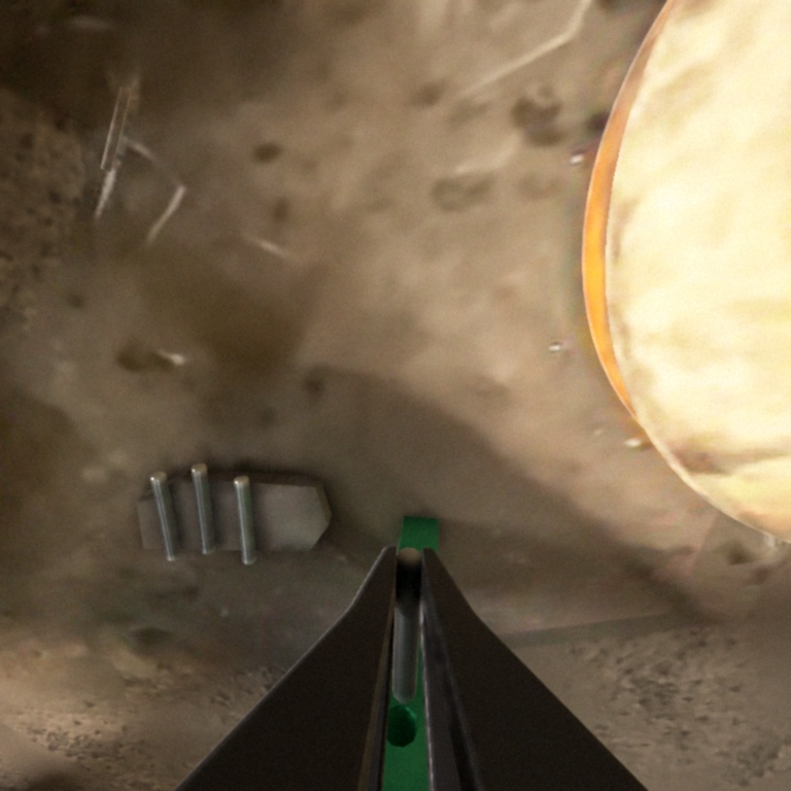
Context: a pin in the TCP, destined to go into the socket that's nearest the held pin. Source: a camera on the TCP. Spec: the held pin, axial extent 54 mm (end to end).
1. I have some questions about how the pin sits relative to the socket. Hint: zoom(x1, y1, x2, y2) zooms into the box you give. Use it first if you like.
zoom(290, 600, 480, 790)
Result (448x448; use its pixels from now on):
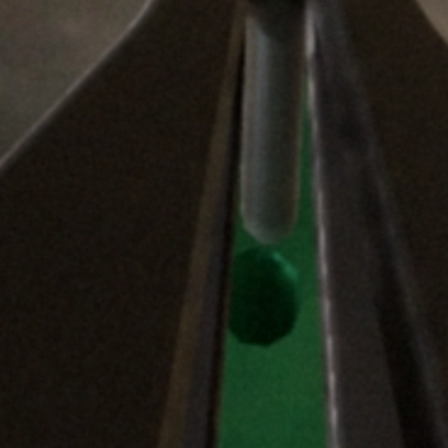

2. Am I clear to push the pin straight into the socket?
No. Shift the pin 3.1 mm nearer to the camera. Then guide it straight in.
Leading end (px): (268, 220)
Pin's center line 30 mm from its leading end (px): (275, 51)
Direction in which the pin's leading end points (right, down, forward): [-0.02, 0.94, 0.34]
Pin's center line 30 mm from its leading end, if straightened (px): (277, 47)
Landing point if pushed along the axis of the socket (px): (266, 270)
